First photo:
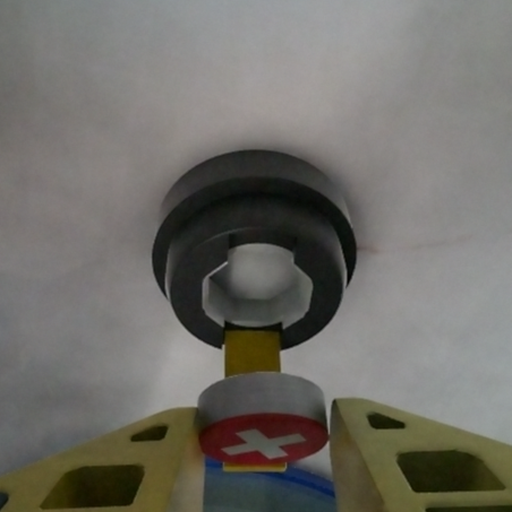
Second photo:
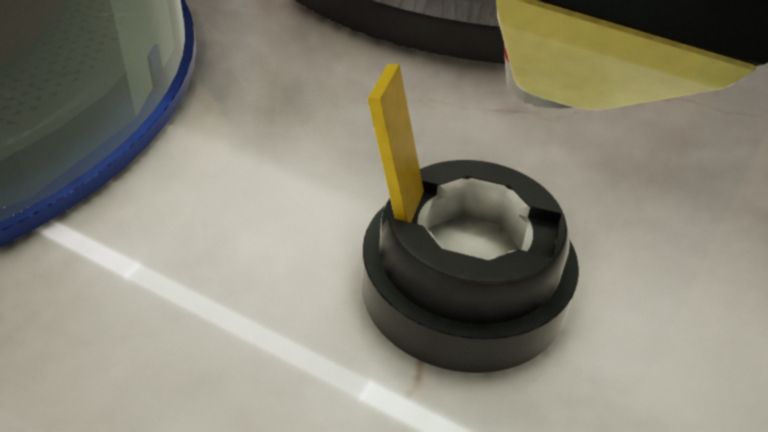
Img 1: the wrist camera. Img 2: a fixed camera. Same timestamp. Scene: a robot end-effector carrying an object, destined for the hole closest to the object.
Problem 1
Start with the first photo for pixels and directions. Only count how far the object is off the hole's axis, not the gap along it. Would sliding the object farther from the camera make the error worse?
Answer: No
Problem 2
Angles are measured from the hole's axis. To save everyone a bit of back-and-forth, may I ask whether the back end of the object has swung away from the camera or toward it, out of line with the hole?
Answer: Away
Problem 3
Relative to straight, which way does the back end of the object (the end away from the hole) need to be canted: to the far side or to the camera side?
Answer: Camera side
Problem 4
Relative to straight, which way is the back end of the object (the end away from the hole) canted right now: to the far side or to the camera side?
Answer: Far side
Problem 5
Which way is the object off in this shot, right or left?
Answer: It's off to the left.
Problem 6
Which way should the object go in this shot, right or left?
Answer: It should go right.
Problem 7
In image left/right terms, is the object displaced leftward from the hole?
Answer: Yes
